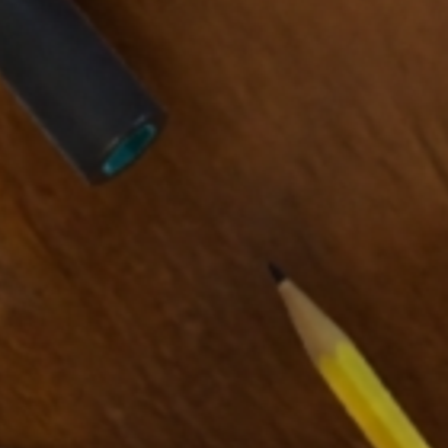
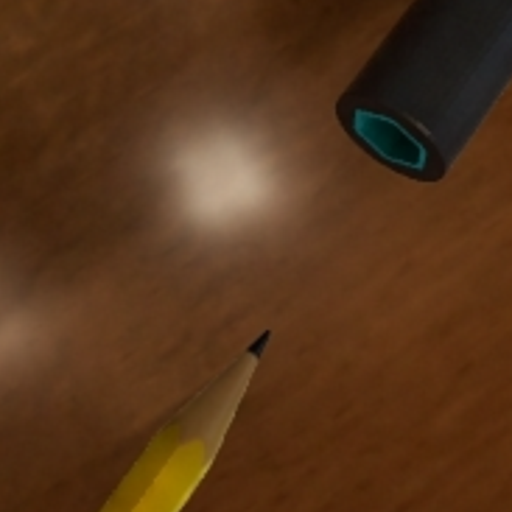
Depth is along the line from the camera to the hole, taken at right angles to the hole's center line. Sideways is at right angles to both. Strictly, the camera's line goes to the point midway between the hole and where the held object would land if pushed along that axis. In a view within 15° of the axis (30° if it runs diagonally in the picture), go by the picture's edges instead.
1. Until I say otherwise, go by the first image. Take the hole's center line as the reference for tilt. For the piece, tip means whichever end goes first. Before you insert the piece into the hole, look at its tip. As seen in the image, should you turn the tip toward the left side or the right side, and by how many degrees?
The left side, 8 degrees

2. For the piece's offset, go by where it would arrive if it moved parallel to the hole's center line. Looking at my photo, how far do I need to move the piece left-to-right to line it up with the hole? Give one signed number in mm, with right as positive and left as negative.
-4.8 mm

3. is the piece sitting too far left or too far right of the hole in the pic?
too far right

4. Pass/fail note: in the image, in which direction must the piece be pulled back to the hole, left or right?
Left

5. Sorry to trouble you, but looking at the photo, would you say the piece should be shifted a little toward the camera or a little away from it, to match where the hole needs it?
toward

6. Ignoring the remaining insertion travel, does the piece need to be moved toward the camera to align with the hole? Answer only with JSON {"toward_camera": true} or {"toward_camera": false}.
{"toward_camera": true}

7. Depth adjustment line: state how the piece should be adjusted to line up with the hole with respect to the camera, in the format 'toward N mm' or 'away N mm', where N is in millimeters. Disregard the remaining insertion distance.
toward 1.7 mm

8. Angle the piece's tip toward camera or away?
toward

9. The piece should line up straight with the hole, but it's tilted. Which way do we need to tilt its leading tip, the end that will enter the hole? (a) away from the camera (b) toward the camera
b

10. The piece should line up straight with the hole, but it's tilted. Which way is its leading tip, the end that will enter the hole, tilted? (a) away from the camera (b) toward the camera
a
